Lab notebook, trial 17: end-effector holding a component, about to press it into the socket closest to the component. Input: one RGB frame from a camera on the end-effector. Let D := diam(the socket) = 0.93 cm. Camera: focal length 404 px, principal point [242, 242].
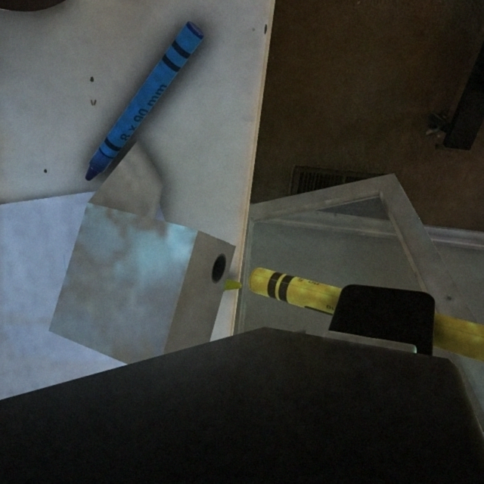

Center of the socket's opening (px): [218, 268]
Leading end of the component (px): [255, 279]
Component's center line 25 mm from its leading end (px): [328, 299]
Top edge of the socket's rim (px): [222, 255]
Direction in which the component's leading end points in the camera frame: [-0.80, -0.18, 0.57]
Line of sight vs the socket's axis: 66°
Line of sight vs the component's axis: 58°
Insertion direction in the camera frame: [-0.90, -0.22, 0.37]
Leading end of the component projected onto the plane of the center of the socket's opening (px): [213, 267]
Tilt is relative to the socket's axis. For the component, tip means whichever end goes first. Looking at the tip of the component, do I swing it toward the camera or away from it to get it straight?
Toward
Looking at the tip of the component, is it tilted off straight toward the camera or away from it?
Away
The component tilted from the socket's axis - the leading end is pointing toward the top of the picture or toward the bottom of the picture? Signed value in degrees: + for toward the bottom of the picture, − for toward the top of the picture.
0
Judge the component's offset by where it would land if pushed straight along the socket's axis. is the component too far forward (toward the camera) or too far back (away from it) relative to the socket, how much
too far forward, 4.4 mm
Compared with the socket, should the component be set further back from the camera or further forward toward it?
Further back
